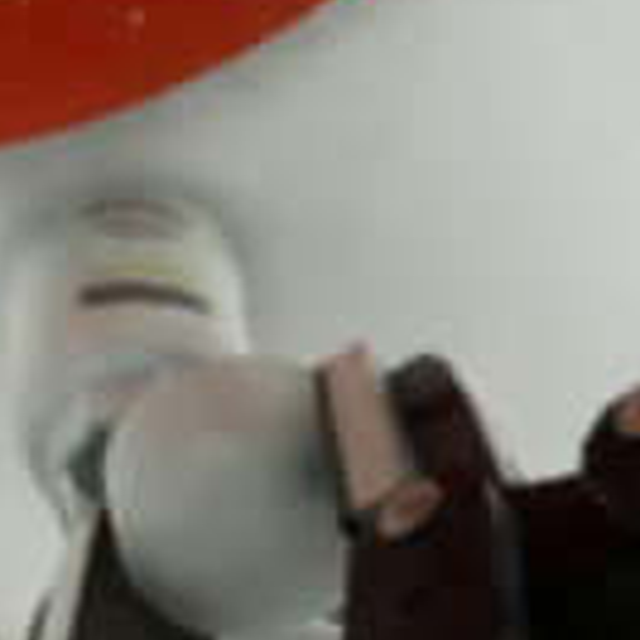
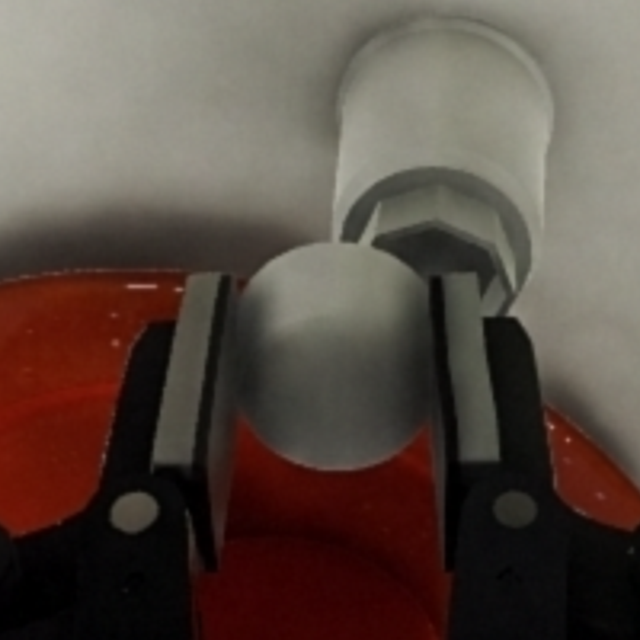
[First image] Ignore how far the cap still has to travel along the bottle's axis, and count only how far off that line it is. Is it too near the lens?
Yes

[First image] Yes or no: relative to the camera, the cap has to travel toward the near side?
No

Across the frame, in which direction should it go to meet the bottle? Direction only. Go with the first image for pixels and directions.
left

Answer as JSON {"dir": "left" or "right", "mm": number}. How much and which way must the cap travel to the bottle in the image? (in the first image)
{"dir": "left", "mm": 12}

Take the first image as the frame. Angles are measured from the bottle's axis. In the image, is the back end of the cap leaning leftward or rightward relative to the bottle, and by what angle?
Leftward, 3.4°

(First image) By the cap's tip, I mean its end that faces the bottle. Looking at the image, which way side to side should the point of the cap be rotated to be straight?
Left

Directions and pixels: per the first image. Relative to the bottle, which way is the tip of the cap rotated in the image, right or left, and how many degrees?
Right, 3.4 degrees

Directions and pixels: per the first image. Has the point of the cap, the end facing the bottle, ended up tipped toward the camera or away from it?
Toward the camera

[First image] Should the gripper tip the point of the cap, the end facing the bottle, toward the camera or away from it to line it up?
Away from it

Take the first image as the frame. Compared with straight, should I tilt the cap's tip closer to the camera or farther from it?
Farther from the camera.
